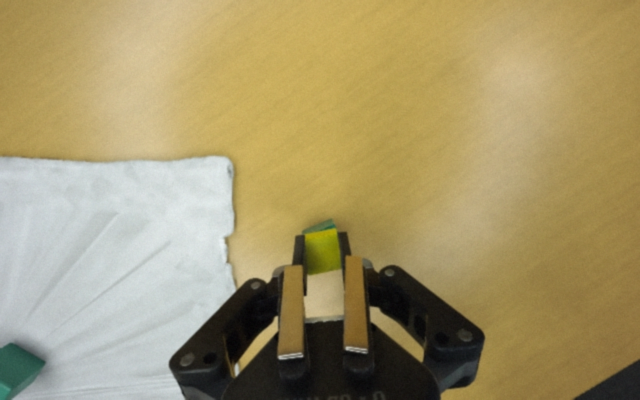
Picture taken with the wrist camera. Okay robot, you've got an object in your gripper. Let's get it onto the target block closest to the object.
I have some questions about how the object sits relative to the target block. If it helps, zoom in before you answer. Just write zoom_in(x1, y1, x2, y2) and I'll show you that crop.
zoom_in(270, 190, 370, 290)
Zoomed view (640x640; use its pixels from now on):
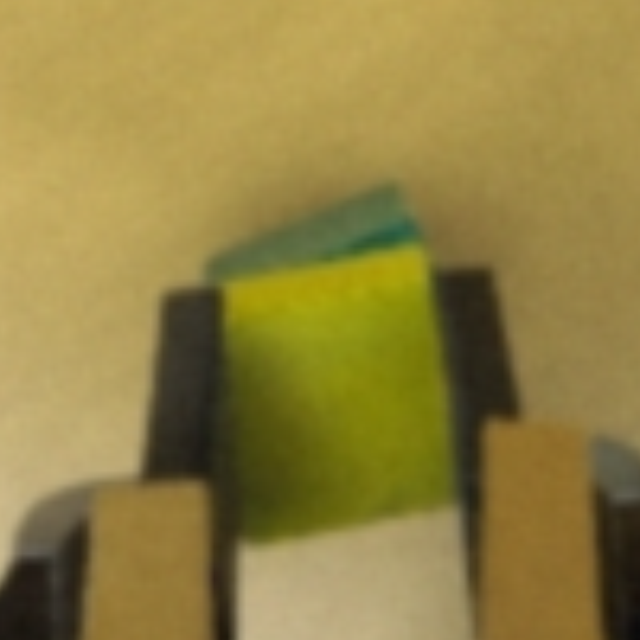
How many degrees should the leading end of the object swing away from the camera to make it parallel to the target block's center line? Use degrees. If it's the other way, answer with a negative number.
1
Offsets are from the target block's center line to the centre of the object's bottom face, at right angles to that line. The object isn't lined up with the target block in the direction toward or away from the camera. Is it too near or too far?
Too near
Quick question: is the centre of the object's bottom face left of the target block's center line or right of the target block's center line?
Left
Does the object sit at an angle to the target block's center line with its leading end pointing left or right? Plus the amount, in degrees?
Right, 2°
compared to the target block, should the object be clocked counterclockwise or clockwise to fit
counterclockwise
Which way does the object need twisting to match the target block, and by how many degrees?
Counterclockwise, 11°
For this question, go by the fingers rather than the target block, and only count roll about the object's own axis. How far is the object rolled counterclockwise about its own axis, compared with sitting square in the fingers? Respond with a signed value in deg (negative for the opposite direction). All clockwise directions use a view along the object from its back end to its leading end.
6
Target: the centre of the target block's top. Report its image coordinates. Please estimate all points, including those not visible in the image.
(347, 362)
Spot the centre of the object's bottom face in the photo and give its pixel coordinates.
(334, 371)
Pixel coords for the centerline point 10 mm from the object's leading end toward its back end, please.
(335, 400)
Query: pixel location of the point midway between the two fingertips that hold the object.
(331, 357)
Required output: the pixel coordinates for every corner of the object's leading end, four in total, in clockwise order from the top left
(201, 287), (420, 241), (465, 454), (250, 498)
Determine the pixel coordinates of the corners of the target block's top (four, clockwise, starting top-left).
(196, 309), (413, 217), (496, 414), (283, 504)
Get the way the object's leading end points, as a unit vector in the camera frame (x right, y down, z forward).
[-0.01, -0.16, 0.99]
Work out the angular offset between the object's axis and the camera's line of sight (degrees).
18°
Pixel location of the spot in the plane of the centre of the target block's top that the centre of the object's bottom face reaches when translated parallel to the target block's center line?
(327, 327)
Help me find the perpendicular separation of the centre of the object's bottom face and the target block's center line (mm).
5.2 mm
